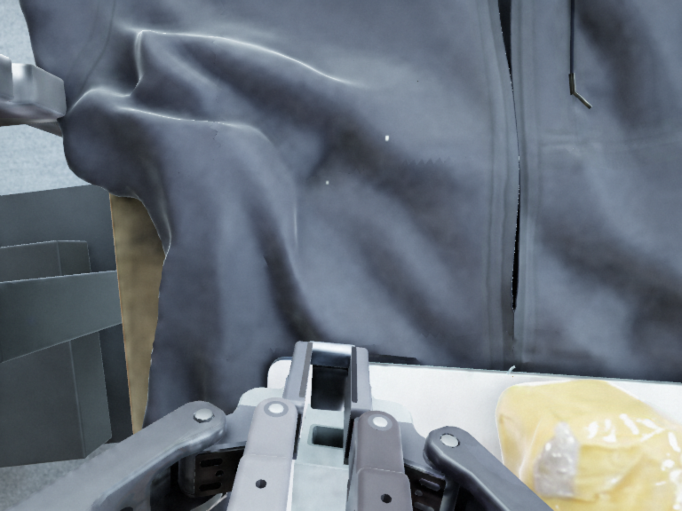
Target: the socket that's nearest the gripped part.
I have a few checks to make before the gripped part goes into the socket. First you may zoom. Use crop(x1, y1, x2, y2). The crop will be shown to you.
crop(260, 300, 430, 470)
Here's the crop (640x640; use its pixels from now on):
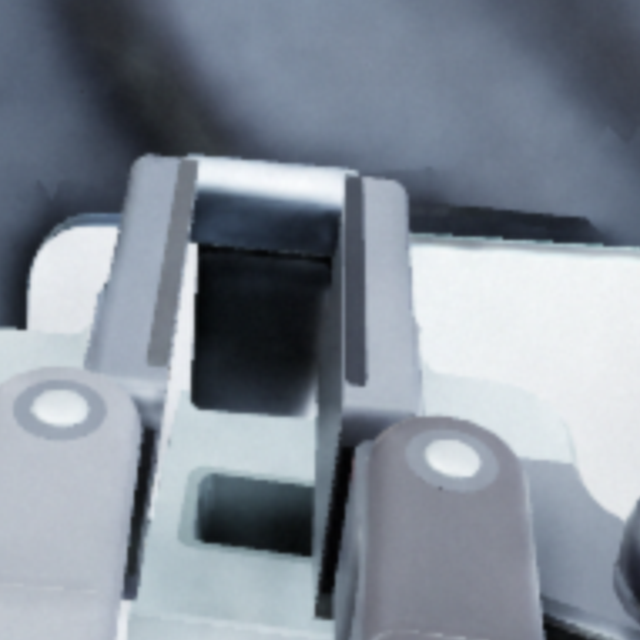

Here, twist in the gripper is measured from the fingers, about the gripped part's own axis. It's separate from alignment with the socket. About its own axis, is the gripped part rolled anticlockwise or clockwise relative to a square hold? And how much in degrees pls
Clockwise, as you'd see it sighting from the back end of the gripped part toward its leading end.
0.5° clockwise

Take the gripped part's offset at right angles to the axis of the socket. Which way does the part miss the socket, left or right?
left

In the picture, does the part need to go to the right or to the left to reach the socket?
It needs to go to the right.

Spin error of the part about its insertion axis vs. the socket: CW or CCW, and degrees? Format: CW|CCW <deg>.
CCW 3.4

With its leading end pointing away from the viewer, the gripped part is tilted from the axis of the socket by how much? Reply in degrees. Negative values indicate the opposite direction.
-2.1
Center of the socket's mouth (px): (264, 514)
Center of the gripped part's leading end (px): (254, 394)
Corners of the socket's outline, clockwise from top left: (201, 471), (337, 489), (329, 560), (187, 540)
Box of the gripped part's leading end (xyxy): [186, 363, 320, 427]
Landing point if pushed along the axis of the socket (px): (243, 513)
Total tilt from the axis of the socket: 2.2°
